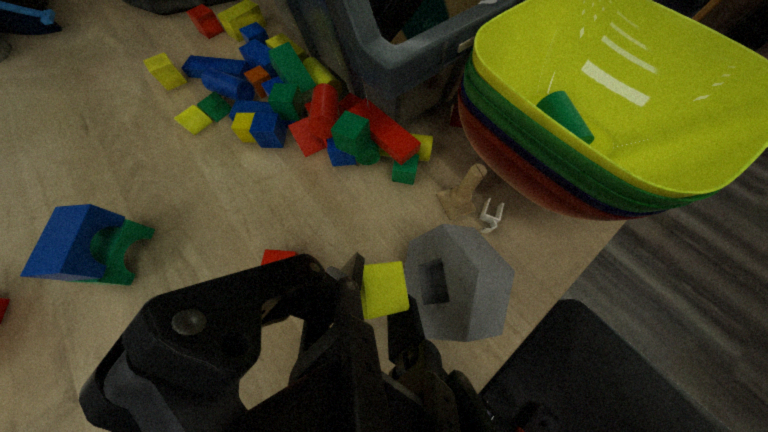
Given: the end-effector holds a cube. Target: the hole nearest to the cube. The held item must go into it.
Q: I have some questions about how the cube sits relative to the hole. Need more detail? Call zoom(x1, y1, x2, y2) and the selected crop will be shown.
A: zoom(320, 220, 490, 390)
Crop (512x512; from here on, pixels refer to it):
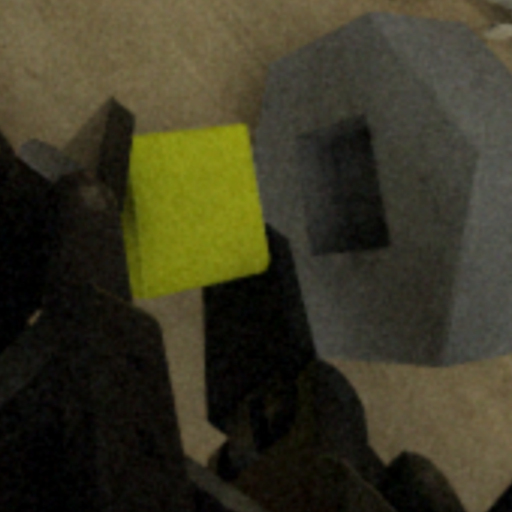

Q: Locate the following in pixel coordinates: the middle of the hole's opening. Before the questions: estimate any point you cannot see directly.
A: (337, 186)

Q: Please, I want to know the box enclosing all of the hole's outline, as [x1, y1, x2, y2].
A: [293, 112, 391, 256]

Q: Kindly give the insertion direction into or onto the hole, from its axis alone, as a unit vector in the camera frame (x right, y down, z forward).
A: [0.88, 0.11, 0.46]

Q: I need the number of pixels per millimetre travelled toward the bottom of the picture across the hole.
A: 4.2

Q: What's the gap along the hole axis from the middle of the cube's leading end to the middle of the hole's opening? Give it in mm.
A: 33 mm

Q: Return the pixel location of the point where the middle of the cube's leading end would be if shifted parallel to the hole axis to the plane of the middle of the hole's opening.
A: (338, 194)

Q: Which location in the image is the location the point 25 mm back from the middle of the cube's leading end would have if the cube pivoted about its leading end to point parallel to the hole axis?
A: (123, 202)

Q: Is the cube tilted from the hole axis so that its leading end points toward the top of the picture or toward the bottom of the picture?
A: Up

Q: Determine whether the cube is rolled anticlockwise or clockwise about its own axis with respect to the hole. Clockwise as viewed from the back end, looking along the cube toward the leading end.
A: Clockwise

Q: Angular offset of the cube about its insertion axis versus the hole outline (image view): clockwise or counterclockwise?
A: clockwise

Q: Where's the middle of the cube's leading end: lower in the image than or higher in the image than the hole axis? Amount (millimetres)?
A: Lower, 2 mm

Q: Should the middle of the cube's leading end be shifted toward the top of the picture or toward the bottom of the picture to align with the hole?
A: Up
